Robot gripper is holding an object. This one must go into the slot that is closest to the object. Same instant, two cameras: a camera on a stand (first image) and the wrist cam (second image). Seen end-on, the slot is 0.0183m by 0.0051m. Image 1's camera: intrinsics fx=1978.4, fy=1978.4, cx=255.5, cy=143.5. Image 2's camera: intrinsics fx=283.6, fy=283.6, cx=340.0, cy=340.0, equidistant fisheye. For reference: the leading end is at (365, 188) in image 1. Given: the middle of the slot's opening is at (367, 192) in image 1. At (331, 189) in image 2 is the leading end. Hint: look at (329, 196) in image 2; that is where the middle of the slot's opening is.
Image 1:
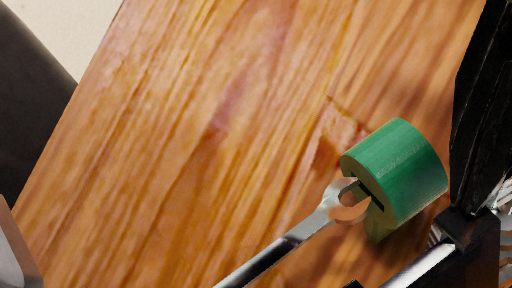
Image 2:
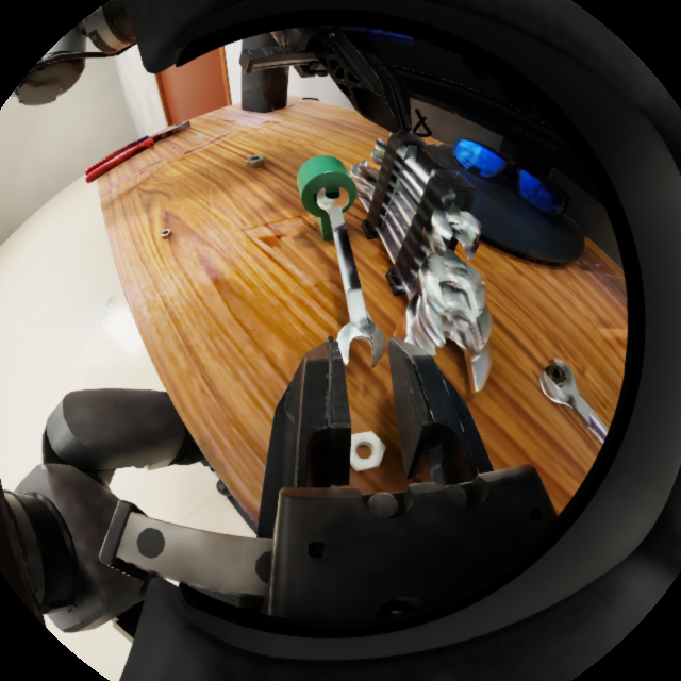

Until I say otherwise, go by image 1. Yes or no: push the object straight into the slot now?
No. Swing the object's rear end 9 degrees toward the viewer, pivoting on its leading end. Turn it 3 degrees clockwise, as seen from its rear end. Move the object 0.16 cm toward the bottom of the picture and 0.51 cm away from the viewer. Then push it straight in.
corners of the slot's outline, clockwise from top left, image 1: (351, 171), (384, 206), (384, 213), (351, 178)
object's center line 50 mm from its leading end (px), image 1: (249, 272)
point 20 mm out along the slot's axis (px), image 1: (323, 224)
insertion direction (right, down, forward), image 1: [0.79, -0.55, 0.27]
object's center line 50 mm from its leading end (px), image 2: (345, 259)
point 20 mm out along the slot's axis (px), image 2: (336, 215)
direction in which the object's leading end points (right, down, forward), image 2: [-0.15, -0.93, 0.34]
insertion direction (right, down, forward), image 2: [-0.22, -0.86, 0.47]
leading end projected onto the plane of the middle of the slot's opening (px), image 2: (330, 188)
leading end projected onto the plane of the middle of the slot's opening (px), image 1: (368, 185)
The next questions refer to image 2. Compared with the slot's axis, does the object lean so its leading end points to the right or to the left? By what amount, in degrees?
right, 6 degrees
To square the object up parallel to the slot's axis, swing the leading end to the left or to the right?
left
